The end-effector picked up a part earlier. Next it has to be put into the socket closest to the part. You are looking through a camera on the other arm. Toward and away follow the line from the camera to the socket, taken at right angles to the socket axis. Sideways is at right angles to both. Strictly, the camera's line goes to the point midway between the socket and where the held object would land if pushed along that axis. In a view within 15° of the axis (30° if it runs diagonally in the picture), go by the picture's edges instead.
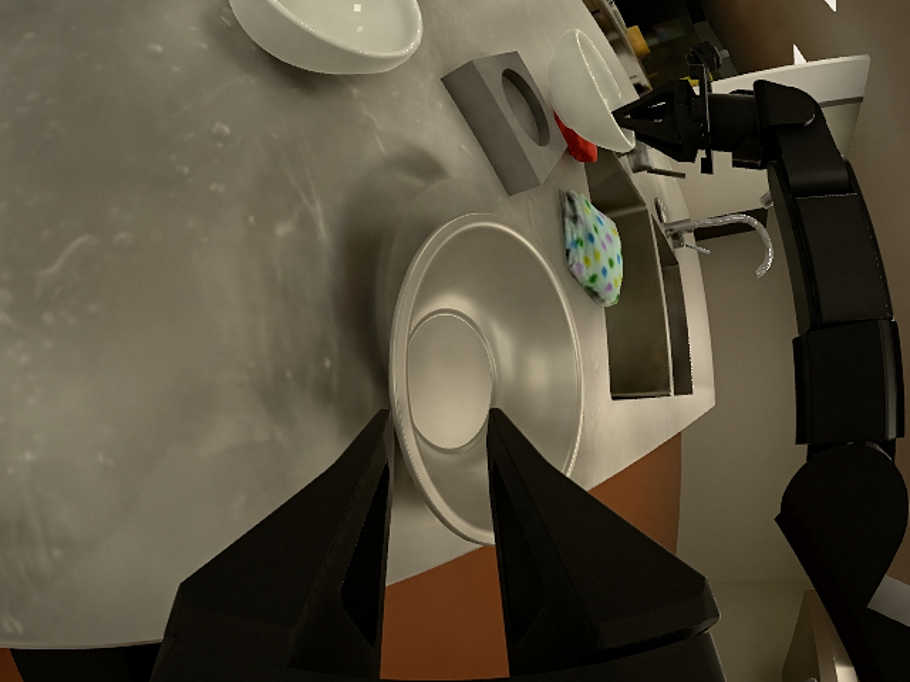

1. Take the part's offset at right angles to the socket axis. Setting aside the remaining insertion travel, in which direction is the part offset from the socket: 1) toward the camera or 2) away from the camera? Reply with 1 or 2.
2
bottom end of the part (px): (560, 105)
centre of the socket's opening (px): (527, 106)
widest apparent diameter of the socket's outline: 87 px
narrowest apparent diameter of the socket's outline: 29 px
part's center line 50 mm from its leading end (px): (608, 86)
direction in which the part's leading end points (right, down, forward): [-0.74, 0.12, 0.66]
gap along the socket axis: 2.46 cm
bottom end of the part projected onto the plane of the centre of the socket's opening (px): (537, 115)
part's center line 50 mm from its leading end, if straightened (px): (608, 87)
